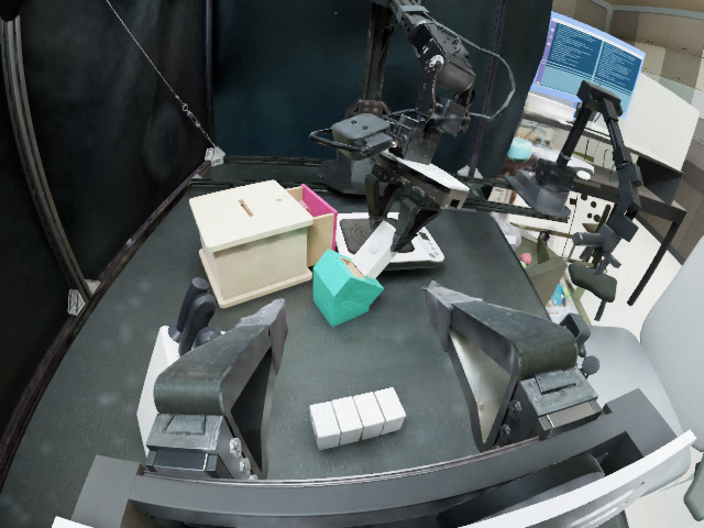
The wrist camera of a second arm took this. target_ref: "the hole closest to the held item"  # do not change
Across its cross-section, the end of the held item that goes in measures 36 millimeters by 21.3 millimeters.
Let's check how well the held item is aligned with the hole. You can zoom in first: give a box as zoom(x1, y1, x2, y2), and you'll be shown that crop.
zoom(320, 200, 440, 320)
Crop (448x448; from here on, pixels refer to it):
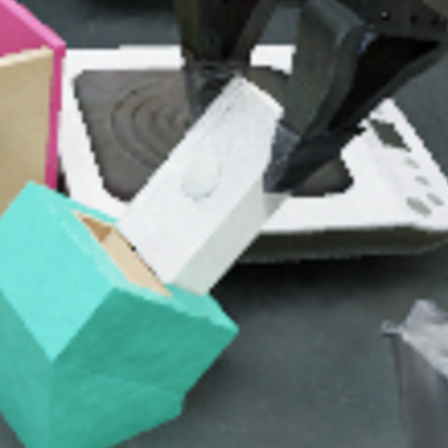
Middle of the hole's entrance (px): (121, 252)
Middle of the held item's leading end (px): (157, 261)
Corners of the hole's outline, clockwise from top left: (76, 212), (114, 228), (168, 293), (130, 279)
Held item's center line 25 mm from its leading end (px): (201, 209)
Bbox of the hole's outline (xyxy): [76, 212, 168, 293]
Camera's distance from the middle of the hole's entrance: 43.0 cm
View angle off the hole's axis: 75°
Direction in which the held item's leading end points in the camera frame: [-0.62, 0.75, 0.25]
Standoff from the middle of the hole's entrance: 1.5 mm
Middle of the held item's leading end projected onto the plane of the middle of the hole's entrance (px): (154, 264)
